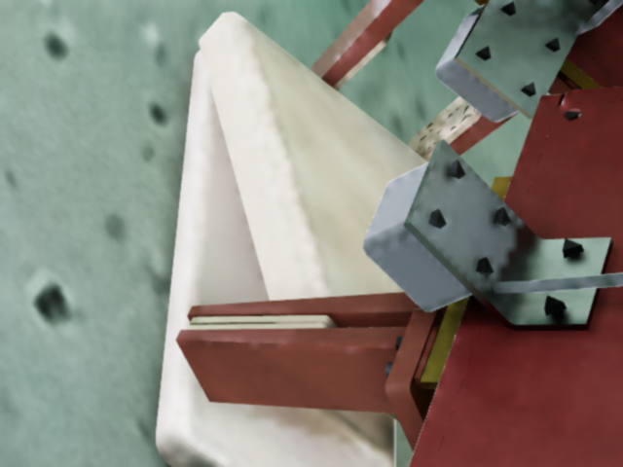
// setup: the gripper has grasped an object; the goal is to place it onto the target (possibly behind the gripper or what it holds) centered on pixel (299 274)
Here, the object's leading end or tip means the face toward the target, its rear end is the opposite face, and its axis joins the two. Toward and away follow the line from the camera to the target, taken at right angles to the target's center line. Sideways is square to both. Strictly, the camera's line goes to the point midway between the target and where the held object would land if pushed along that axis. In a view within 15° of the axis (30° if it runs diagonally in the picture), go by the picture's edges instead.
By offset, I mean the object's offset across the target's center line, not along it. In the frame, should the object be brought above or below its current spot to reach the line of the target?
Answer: Above

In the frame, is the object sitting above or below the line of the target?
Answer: Below

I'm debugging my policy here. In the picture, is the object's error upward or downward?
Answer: Downward

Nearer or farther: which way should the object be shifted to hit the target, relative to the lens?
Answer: Nearer

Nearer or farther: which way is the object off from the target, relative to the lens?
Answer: Farther

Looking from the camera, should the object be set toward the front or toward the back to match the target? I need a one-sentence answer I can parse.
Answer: It should be set toward the front.

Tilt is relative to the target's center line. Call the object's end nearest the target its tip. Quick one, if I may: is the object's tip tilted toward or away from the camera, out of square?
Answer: Toward

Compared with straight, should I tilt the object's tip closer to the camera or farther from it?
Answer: Farther from the camera.

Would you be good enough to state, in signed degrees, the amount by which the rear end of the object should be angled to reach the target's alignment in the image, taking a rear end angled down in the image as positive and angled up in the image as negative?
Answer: +4°
